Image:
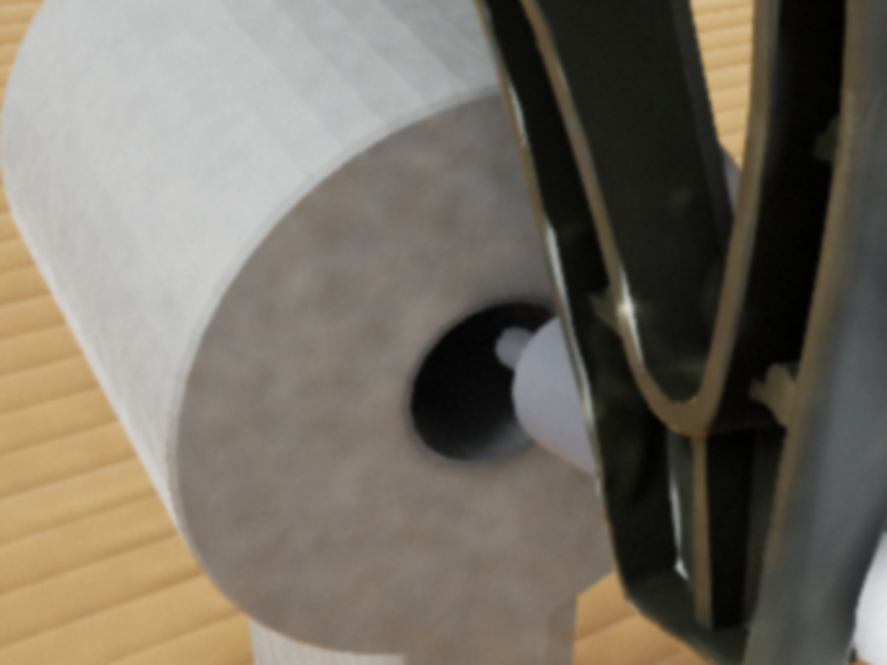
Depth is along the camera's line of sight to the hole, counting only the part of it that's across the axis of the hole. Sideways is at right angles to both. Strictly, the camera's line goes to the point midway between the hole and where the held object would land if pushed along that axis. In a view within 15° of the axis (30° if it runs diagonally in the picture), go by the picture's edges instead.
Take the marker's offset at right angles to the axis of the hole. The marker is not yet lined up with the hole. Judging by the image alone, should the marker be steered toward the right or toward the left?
Toward the left
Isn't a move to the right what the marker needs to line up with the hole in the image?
No
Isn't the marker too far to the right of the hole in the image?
Yes
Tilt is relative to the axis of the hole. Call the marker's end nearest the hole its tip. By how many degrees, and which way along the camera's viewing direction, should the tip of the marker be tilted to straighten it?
11° toward the camera
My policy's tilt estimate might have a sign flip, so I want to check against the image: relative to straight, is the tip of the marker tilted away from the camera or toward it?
The tip is tilted away from the camera.
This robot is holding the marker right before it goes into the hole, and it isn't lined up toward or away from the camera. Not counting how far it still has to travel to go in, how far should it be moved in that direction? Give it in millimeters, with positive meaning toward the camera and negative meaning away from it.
-2.7 mm
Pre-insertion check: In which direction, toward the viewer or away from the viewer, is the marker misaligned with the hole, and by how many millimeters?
Toward the viewer, 2.7 mm
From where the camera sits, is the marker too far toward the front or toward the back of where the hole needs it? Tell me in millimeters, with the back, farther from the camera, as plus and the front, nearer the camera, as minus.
-2.7 mm
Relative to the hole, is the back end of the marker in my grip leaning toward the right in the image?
Yes
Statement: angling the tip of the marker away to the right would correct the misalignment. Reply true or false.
true
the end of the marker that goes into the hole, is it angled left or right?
left
